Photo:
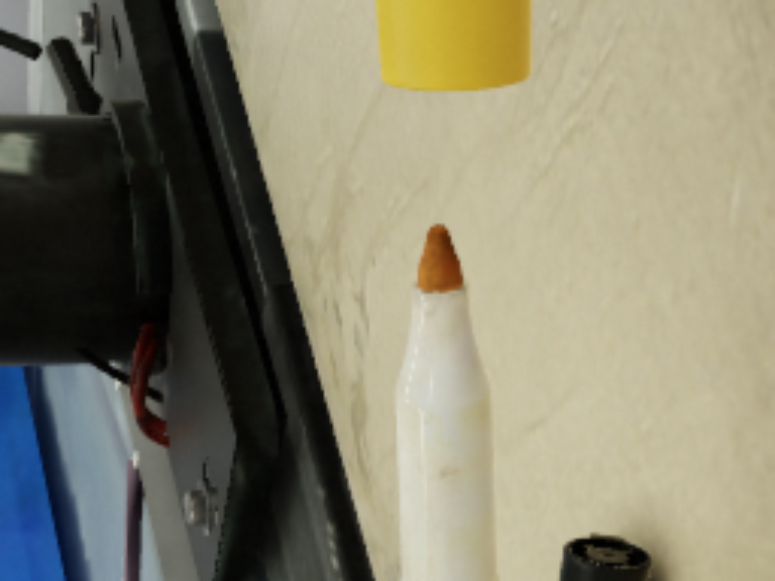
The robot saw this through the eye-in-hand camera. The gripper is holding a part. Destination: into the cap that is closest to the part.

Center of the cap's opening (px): (456, 77)
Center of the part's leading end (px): (438, 225)
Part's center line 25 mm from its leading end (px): (448, 516)
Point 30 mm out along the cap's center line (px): (470, 463)
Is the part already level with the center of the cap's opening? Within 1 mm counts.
No
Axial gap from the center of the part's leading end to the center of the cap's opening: 10 mm
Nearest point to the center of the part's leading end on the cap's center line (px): (461, 222)
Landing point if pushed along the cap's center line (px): (432, 79)
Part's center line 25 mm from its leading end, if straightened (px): (451, 525)
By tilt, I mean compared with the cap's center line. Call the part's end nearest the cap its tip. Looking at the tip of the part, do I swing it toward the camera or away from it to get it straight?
Away
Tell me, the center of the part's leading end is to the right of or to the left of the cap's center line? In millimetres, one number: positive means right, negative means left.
-2
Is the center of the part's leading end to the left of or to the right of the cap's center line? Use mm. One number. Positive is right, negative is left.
-2
